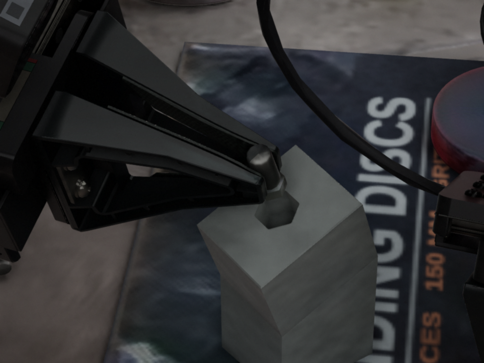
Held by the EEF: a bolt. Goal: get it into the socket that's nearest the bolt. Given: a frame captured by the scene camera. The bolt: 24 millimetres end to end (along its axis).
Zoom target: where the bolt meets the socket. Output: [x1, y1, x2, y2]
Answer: [210, 130, 350, 270]
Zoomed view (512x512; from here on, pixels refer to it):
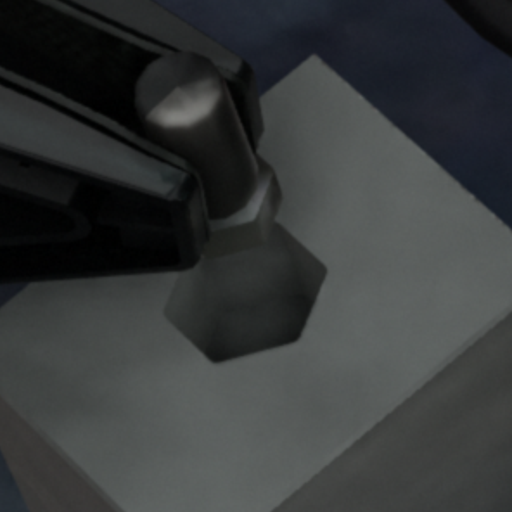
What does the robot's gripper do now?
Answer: It's lined up and straight, so push it straight in.
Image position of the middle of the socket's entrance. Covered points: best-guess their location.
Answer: [245, 291]
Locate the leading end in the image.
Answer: [229, 216]
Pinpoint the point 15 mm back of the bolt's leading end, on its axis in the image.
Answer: [195, 136]
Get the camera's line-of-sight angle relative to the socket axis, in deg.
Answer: 34
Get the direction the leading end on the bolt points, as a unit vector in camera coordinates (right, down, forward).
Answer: [0.24, 0.52, 0.82]
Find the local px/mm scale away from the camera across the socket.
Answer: 8.1
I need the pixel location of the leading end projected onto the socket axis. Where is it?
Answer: [215, 213]
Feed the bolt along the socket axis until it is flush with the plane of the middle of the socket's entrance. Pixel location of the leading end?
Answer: [258, 294]
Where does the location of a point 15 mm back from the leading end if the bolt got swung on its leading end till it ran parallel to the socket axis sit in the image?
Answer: [198, 134]
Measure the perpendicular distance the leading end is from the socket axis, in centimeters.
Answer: 0.15
